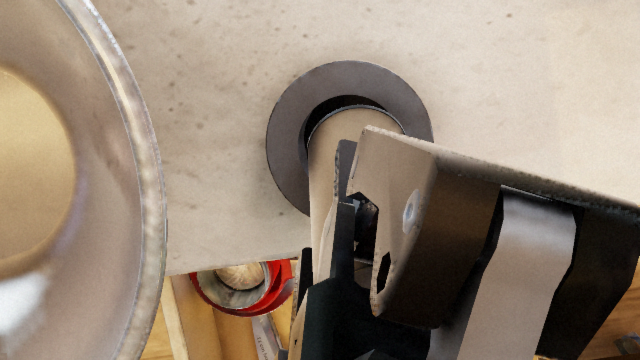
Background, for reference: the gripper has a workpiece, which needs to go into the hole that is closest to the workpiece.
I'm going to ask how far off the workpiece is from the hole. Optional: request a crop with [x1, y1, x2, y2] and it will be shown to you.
[230, 20, 480, 270]
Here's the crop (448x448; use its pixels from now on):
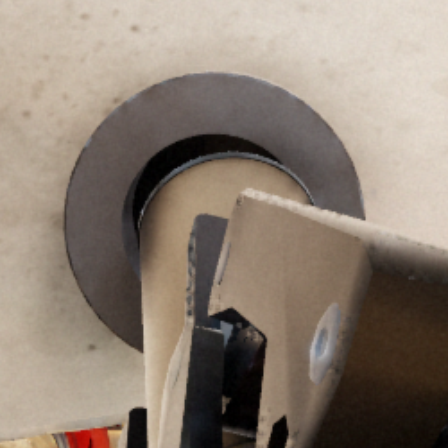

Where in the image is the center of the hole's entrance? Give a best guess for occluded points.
(212, 225)

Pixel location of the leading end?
(227, 233)

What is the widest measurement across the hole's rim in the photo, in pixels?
185

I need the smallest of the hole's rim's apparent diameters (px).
180

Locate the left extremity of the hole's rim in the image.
(121, 224)

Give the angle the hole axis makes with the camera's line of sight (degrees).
8

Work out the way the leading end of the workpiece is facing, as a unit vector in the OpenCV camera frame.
[-0.04, -0.52, 0.85]

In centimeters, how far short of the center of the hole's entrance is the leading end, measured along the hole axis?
Can't tell exactly when looking along the axis: roughly 0 to 1.1 cm. A side view would settle it.

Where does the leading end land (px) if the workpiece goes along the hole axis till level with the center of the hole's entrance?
(228, 227)

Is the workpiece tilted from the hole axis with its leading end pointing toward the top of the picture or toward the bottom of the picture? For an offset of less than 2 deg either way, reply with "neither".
Up

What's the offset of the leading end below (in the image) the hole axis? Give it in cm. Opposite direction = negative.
0.0
